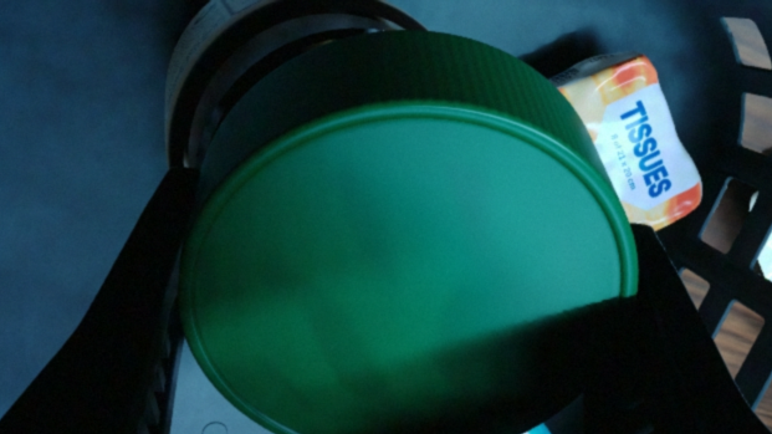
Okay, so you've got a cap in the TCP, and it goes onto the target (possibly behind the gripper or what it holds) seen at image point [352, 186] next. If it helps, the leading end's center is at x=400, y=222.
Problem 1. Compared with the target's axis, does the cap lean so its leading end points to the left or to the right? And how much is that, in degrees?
12 degrees right

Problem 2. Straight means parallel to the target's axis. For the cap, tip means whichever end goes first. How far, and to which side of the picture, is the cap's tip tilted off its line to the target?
12° to the right

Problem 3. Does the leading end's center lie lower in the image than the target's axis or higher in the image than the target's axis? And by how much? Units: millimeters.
0 mm

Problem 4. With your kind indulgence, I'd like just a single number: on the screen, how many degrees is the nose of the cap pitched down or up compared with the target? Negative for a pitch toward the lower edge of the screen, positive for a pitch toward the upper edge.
+13°

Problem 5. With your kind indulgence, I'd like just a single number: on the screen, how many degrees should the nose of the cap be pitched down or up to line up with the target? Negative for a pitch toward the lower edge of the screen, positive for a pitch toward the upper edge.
-13°

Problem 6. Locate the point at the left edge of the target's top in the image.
x=192, y=199

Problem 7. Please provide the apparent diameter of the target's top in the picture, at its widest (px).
313

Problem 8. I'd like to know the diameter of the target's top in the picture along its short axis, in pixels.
287

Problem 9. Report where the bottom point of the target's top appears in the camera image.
x=353, y=325

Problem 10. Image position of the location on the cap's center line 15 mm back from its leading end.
x=405, y=276

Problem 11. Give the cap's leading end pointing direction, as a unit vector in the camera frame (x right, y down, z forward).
[-0.03, -0.56, 0.83]

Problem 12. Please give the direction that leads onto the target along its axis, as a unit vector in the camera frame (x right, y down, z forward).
[-0.25, -0.35, 0.90]

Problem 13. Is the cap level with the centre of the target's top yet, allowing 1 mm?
no

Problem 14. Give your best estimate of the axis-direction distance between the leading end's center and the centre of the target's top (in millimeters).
21

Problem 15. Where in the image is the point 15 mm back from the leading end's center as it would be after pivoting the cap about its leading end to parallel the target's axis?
x=426, y=256

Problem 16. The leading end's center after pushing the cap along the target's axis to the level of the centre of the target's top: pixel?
x=370, y=184
